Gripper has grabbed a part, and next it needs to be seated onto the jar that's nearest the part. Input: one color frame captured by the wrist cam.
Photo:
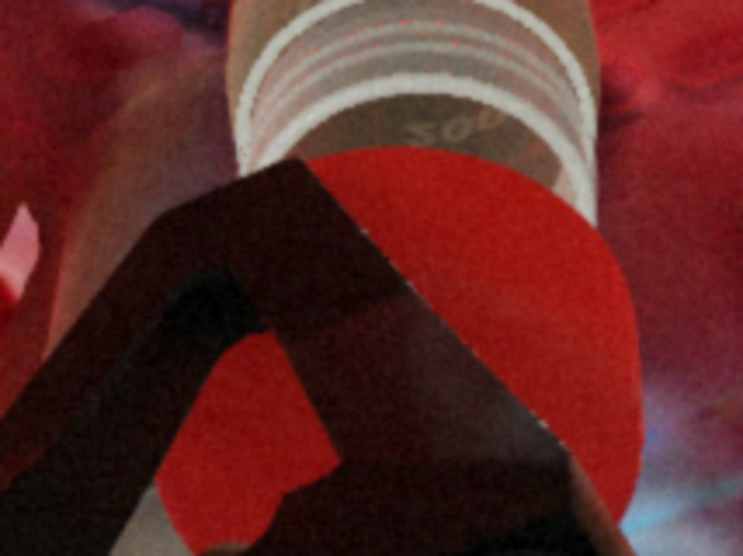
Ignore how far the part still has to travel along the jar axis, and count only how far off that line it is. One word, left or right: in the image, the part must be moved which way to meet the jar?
right

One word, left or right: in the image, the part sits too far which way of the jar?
left
